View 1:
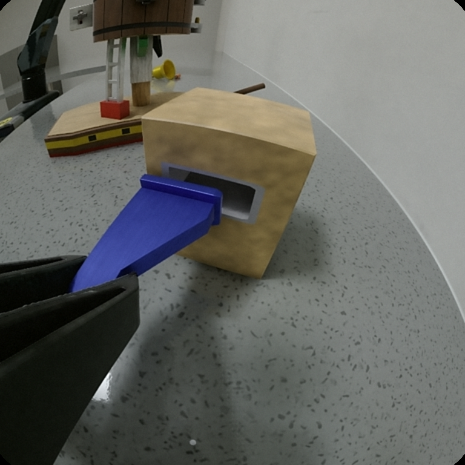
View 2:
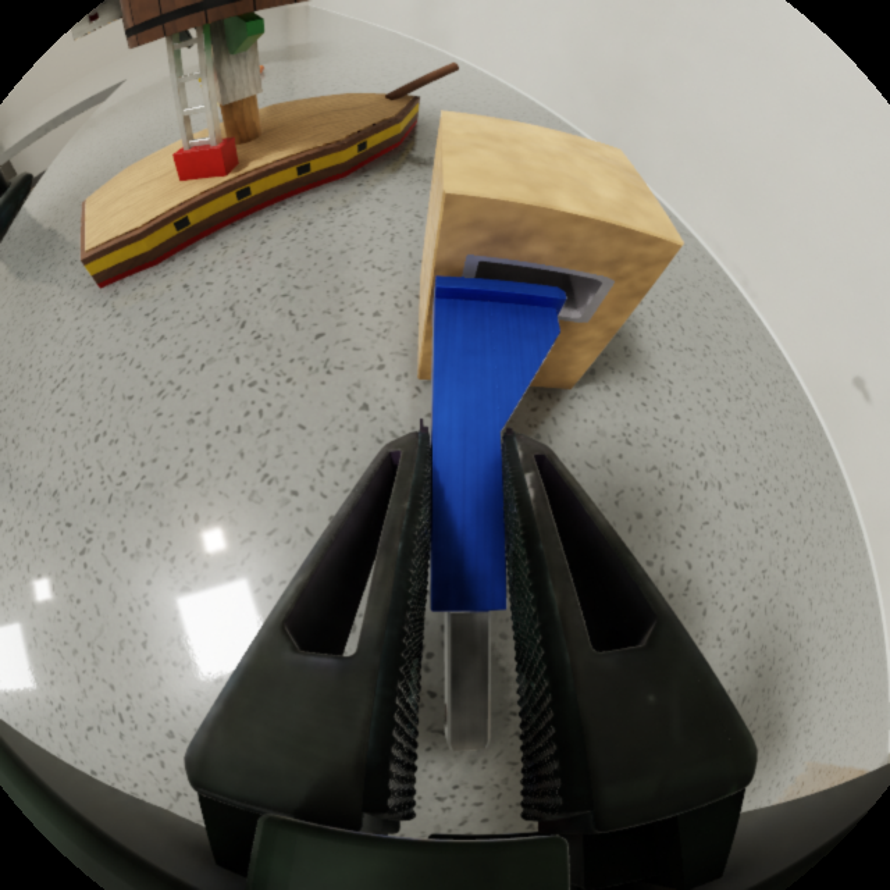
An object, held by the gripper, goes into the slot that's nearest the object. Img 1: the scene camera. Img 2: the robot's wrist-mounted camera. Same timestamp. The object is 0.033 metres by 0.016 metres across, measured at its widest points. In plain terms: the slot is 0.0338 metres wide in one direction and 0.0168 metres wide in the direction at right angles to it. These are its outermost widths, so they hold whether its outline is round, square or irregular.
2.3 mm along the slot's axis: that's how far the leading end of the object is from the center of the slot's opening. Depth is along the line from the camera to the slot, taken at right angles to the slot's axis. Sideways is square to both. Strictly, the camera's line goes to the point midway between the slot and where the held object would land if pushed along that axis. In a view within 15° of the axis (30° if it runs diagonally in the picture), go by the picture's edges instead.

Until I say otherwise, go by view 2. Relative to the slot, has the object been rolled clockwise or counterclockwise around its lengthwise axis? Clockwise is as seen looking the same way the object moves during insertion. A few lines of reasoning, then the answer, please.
Across its leading end, its midline runs from (433, 296) to (556, 306)
Matched to the slot, that would run from (433, 294) to (555, 308)
So it's rolled about 3° counterclockwise
Answer: counterclockwise
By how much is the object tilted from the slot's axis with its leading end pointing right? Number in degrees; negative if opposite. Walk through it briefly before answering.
Leading end at (497, 300)
50 mm back along its center line: (511, 490)
If it were straight, that would be at (515, 489)
The difference has a component of 4.6 px left
At about 4.87 px/mm, that's 4.6 / 4.87 = 0.9 mm
Its back end leans asin(0.9 / 50) = 1° that way, so its leading end points right
Answer: 1
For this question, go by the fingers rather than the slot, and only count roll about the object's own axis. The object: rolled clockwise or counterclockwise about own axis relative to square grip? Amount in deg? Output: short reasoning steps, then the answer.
Across its leading end, its midline runs from (433, 296) to (556, 306)
Square in the fingers, that would run from (433, 301) to (558, 302)
So it's rolled about 7° clockwise
Answer: clockwise, 7°
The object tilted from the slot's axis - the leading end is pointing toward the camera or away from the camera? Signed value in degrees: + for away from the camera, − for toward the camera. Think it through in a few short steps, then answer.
If it were straight, the object would be seen about 48° from end-on
It's seen about 49° from end-on
Its back end leans 49 - 48 = 1° away from the camera, so its leading end points toward the camera
Answer: -1
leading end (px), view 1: (182, 196)
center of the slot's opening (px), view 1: (209, 193)
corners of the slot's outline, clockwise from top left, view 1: (168, 166), (256, 188), (247, 220), (170, 199)
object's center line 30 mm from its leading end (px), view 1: (145, 256)
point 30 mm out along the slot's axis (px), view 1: (177, 254)
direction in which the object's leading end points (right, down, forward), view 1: [0.26, -0.72, 0.64]
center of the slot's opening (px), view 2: (535, 291)
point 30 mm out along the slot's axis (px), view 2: (553, 389)
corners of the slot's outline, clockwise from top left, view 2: (479, 260), (603, 280), (579, 319), (467, 305)
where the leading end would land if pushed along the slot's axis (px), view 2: (496, 294)
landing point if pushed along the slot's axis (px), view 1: (185, 193)
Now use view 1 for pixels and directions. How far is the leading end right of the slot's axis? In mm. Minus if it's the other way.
-8.2
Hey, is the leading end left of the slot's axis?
yes
